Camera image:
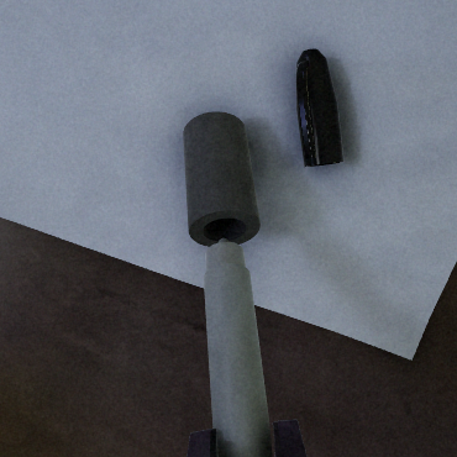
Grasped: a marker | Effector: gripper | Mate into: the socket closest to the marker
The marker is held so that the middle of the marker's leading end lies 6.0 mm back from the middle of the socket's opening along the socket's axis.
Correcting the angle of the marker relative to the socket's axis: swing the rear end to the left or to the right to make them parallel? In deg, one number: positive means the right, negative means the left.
0
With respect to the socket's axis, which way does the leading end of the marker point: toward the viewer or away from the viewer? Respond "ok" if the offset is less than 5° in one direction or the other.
Away
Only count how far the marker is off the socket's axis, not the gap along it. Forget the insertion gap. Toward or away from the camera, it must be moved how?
Away from the camera
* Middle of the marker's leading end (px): [223, 239]
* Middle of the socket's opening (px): [224, 230]
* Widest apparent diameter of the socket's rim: 44 px
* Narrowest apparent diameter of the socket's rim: 23 px
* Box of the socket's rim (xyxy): [202, 218, 246, 241]
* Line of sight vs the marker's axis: 52°
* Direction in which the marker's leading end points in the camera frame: [-0.10, -0.74, 0.67]
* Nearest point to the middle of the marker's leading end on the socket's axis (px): [226, 243]
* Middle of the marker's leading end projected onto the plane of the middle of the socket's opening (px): [221, 225]
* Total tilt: 8°
